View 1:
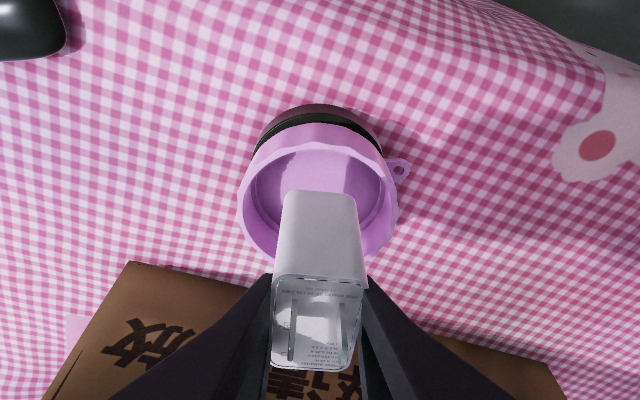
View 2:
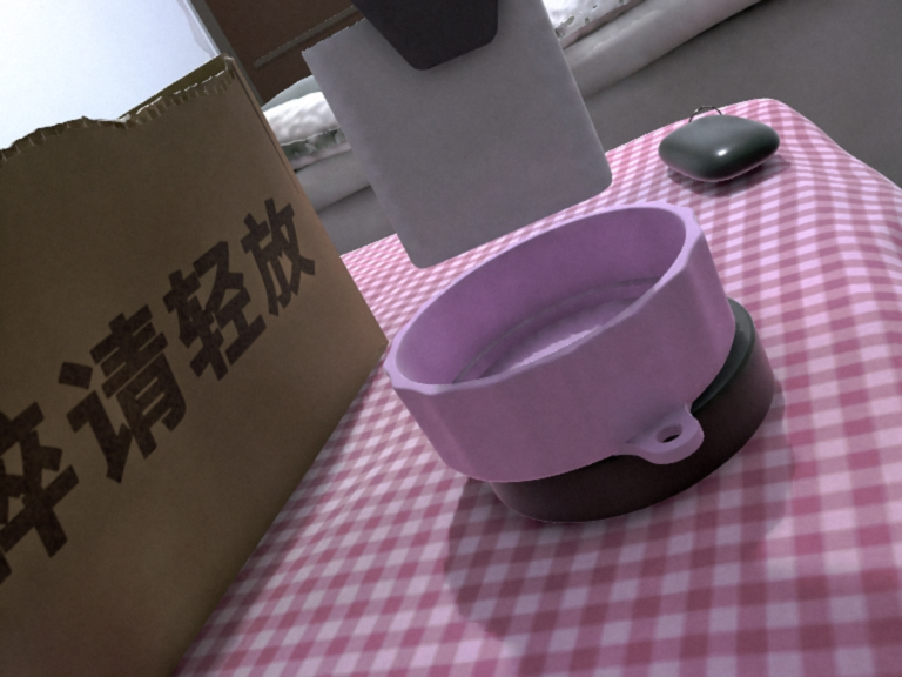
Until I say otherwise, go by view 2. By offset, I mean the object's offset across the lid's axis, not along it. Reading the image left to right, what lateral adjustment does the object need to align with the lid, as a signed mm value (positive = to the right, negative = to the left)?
-3.0 mm
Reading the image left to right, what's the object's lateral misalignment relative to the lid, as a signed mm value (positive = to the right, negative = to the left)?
+3.0 mm
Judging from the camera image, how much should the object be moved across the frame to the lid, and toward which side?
3.0 mm toward the left
